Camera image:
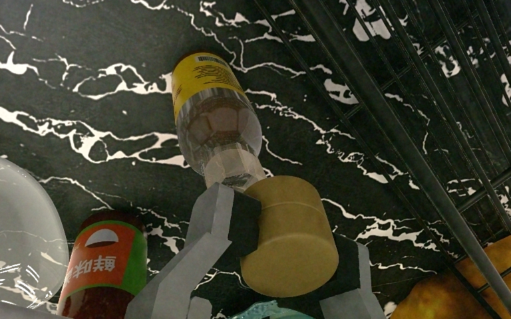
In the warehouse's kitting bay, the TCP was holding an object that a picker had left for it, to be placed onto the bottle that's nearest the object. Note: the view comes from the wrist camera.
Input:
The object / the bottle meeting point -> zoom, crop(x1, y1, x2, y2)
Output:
crop(190, 120, 380, 310)
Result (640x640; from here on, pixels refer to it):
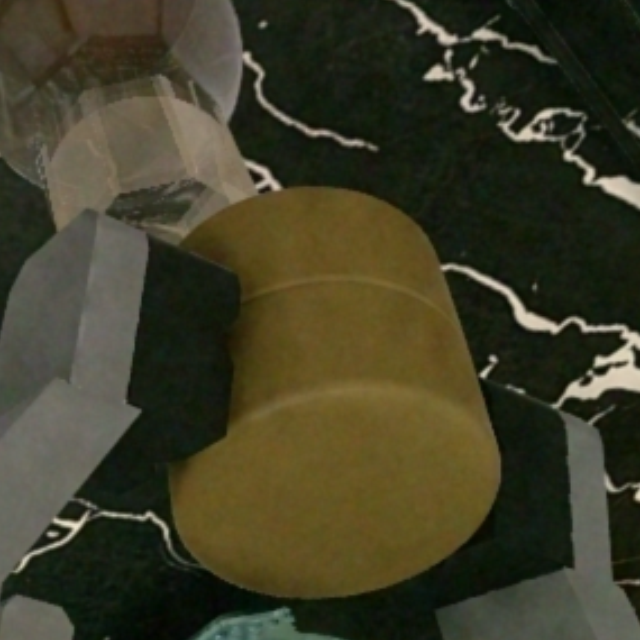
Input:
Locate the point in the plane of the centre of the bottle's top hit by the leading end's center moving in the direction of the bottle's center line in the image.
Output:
[264, 225]
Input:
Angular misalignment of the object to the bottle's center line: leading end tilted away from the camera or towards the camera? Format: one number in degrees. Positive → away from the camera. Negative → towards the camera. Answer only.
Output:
-7
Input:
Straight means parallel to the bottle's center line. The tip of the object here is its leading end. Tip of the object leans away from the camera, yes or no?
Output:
No
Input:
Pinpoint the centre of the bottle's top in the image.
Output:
[168, 261]
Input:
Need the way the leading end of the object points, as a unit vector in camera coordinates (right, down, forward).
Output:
[-0.10, -0.60, 0.79]
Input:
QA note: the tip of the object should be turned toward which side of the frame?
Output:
Left
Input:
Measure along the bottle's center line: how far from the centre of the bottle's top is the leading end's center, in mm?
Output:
14 mm
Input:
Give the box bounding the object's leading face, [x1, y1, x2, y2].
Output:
[151, 183, 439, 394]
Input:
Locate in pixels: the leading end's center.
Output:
[296, 295]
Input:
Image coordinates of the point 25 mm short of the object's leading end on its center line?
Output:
[337, 493]
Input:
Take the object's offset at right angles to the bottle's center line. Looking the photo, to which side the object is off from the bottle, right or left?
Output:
Right
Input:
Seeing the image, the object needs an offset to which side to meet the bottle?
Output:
The left
